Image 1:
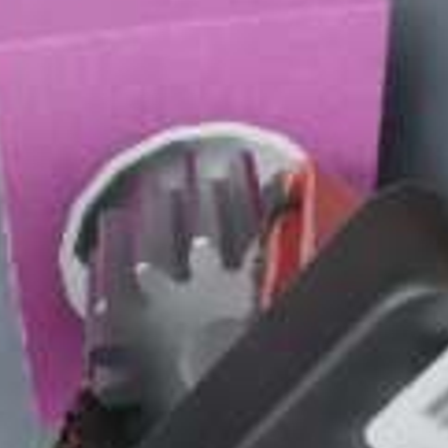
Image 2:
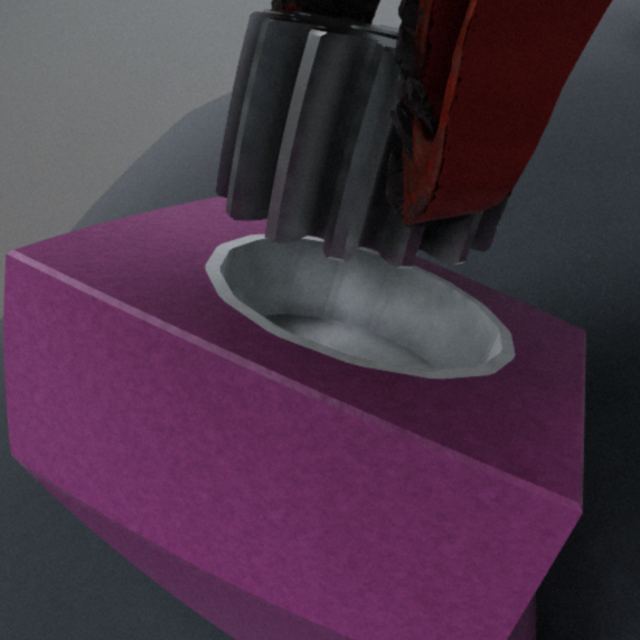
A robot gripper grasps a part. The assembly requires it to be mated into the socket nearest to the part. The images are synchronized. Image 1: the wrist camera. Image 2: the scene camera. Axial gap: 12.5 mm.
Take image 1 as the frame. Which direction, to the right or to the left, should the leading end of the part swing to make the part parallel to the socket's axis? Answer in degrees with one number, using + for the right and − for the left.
-9

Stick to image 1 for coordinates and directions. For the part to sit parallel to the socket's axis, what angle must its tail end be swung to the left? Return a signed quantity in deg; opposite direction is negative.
-9

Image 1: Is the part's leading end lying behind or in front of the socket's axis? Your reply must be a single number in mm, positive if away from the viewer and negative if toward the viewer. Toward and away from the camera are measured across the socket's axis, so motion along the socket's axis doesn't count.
-6

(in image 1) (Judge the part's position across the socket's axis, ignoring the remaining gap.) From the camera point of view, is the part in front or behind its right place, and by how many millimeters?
In front, 6 mm

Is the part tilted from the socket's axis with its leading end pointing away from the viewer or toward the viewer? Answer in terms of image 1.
away
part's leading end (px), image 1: [217, 261]
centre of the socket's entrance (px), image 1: [201, 248]
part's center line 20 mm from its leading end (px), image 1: [228, 337]
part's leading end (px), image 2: [357, 203]
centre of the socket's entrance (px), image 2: [365, 292]
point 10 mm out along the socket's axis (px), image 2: [387, 232]
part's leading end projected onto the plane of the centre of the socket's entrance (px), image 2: [331, 278]
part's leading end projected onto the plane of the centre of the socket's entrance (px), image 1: [200, 220]

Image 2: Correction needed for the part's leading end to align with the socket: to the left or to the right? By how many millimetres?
right, 6 mm

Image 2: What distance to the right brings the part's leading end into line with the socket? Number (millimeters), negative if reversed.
+6
